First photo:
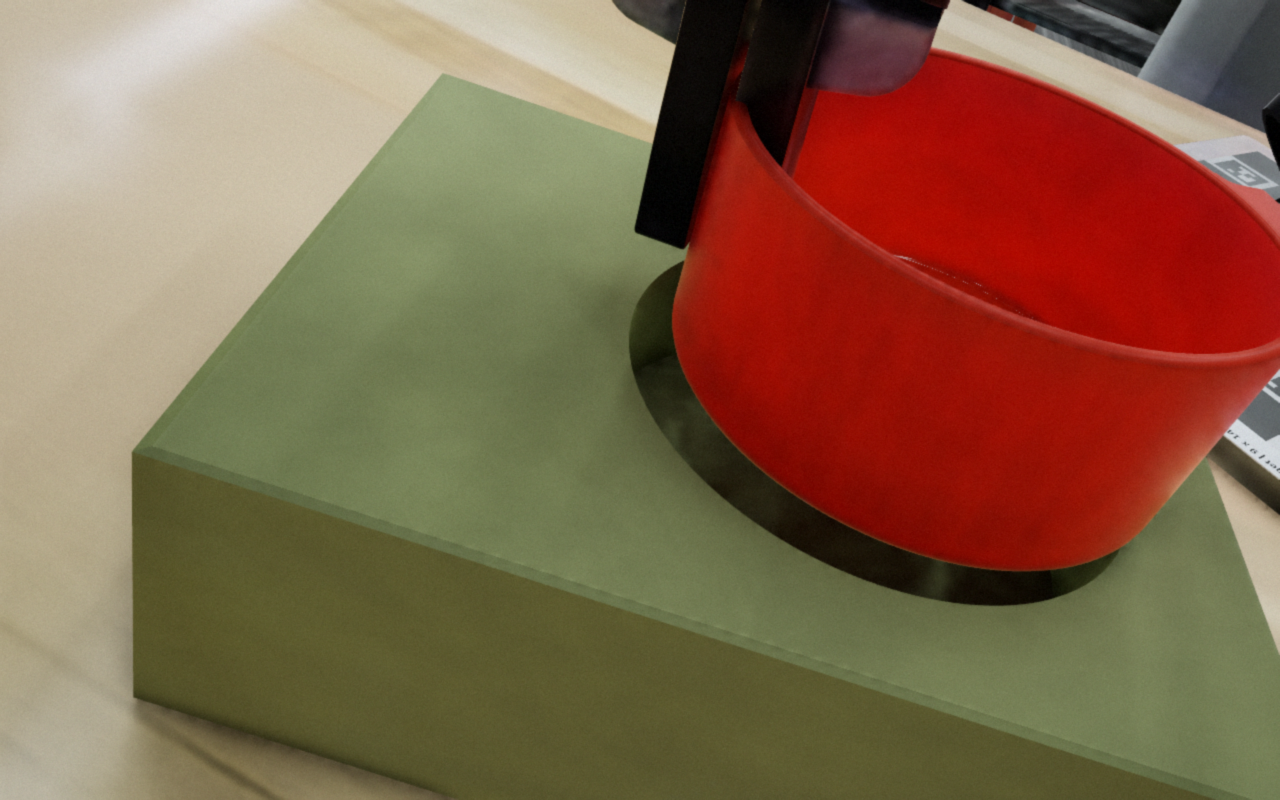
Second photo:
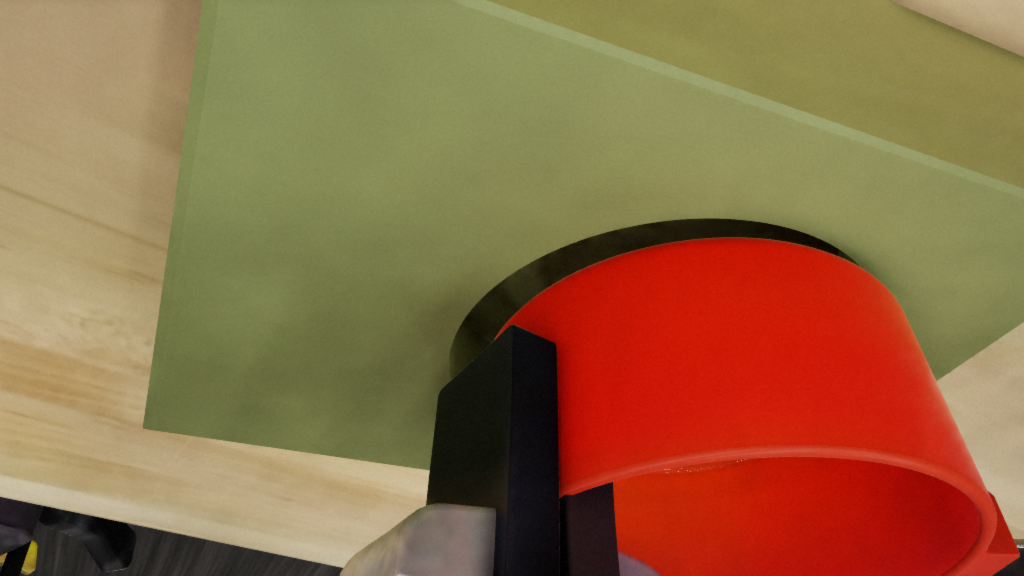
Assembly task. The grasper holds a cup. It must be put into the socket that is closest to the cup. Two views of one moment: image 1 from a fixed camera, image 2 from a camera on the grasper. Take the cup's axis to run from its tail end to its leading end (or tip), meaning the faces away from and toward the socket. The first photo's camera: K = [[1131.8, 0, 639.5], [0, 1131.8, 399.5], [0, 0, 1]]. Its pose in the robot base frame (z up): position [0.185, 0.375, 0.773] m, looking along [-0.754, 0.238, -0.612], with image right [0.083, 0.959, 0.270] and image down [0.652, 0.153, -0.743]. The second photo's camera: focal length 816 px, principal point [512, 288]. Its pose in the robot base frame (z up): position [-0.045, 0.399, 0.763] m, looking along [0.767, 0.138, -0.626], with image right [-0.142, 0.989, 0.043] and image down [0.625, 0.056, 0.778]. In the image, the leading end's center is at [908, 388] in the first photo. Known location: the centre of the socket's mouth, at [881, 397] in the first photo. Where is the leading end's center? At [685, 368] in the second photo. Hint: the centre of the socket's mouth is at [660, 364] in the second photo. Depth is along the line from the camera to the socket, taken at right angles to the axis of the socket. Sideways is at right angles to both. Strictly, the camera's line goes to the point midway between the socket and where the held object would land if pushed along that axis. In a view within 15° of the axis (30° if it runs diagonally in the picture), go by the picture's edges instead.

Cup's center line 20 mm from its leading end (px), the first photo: [968, 272]
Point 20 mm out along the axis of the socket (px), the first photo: [943, 281]
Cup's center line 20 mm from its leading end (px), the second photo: [705, 475]
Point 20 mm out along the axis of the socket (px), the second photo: [679, 470]
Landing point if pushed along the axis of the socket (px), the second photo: [684, 362]
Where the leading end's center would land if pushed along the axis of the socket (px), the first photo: [904, 395]
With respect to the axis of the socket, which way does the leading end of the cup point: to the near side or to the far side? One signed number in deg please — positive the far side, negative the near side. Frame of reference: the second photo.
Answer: +1
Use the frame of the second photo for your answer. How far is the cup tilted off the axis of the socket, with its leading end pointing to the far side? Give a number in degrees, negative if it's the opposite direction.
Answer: +1
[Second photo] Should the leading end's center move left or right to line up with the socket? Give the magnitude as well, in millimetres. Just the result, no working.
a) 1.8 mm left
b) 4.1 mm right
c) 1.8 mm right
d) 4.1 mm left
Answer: d
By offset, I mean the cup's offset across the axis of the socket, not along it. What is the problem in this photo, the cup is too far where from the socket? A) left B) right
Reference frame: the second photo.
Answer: B
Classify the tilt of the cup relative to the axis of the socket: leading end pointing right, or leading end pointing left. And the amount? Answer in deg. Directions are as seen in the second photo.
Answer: Right, 1°
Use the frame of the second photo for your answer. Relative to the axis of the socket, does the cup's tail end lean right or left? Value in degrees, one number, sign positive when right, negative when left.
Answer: -1
